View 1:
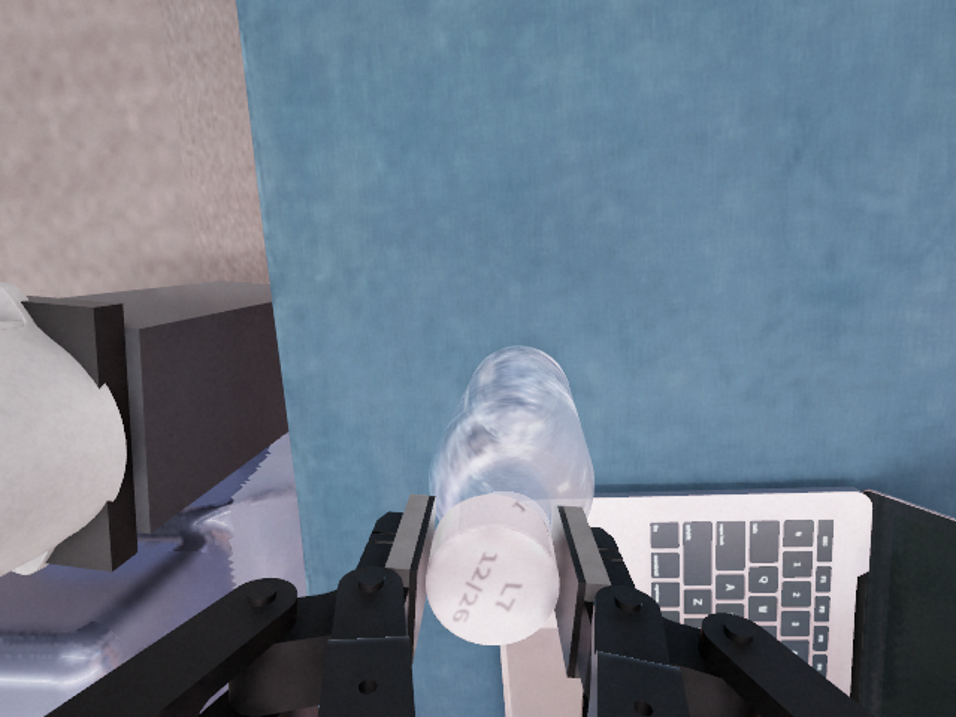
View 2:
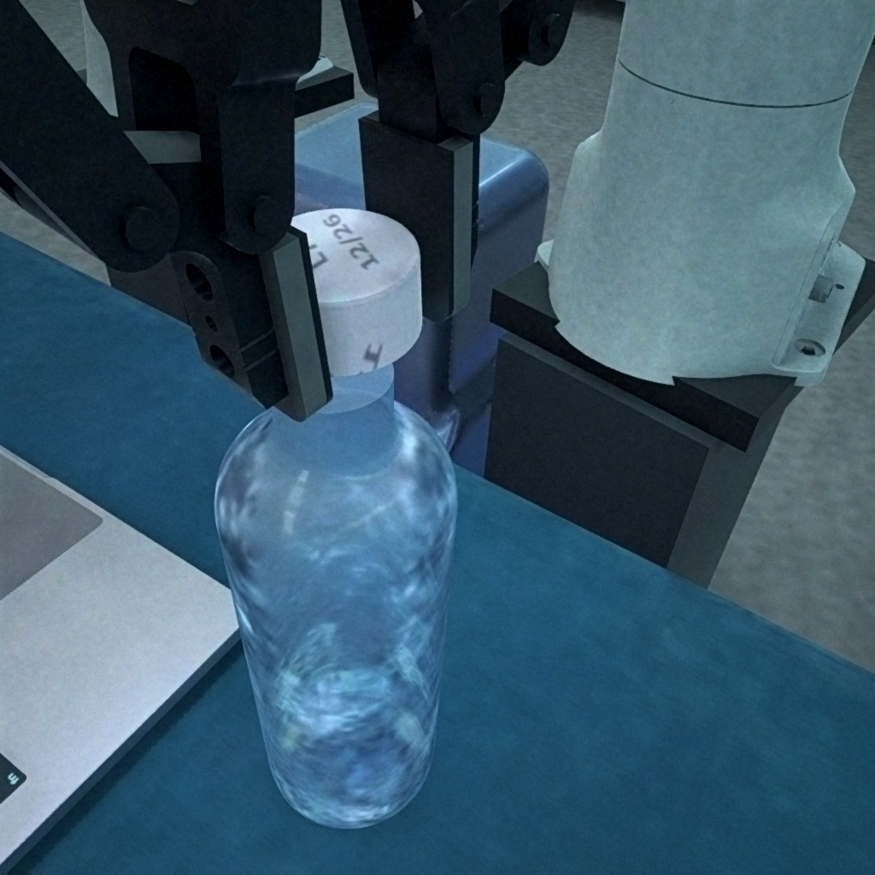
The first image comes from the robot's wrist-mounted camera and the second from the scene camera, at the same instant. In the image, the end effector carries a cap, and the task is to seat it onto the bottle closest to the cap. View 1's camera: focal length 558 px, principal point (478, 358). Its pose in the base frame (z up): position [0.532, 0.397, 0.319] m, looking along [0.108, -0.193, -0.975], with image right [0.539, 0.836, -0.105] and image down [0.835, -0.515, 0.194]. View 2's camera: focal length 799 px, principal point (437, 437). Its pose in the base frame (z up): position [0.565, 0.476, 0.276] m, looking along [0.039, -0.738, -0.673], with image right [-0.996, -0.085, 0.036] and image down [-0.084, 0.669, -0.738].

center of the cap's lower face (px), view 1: (492, 550)
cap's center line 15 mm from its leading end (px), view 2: (334, 260)
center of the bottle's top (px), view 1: (505, 533)
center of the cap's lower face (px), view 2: (341, 324)
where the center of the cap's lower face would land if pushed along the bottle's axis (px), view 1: (495, 530)
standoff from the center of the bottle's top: 10.7 mm
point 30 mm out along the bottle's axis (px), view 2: (322, 241)
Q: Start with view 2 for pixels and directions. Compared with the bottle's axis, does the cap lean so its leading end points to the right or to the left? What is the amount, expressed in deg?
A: right, 3°
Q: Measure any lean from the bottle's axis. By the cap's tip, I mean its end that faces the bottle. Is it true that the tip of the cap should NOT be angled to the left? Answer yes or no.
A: no
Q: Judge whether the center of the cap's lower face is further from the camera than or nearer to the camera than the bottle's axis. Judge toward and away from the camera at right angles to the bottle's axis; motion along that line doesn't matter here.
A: further
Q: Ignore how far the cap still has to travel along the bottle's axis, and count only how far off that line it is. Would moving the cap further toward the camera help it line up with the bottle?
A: Yes
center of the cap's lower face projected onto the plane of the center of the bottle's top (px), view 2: (343, 367)
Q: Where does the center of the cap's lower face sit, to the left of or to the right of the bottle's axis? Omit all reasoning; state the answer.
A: right
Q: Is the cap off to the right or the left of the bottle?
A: It's off to the right.
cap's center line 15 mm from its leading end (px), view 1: (491, 584)
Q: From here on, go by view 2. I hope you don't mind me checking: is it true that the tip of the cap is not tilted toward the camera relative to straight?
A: Yes
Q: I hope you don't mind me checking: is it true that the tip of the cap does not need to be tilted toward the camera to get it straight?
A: No
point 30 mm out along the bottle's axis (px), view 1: (498, 598)
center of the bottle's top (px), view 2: (331, 372)
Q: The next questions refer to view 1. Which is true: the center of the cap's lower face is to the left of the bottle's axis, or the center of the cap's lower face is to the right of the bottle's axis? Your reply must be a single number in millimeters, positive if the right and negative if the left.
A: -3.0
